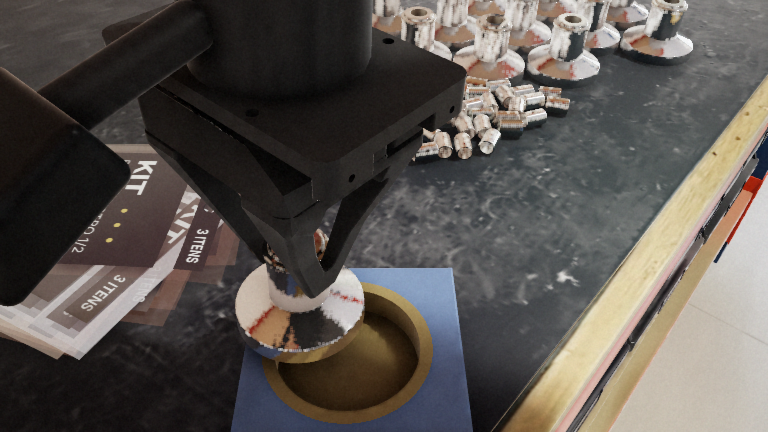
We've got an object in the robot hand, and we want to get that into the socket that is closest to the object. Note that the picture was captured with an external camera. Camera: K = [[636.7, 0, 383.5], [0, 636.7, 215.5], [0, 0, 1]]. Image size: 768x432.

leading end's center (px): (301, 310)
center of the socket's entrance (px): (347, 345)
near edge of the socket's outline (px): (355, 410)
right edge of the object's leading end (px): (364, 305)
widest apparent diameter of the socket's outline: 146 px
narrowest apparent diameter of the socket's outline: 120 px
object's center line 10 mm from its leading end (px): (300, 295)
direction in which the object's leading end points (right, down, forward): [-0.04, 0.75, 0.66]
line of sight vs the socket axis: 35.7 degrees
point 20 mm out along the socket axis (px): (346, 316)
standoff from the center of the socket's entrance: 3.1 mm
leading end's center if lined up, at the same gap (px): (347, 341)
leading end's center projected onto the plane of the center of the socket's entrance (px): (301, 315)
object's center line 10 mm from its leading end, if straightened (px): (299, 296)
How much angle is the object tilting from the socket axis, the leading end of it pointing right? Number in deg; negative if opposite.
-1.6
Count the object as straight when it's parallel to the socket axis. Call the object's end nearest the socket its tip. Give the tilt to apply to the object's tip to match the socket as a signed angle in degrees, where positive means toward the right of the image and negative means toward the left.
+1.6°
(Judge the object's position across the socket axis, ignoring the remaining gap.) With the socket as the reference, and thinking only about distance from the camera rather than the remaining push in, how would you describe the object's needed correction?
Closer to the camera
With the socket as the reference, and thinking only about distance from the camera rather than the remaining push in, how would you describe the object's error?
Further from the camera than the target
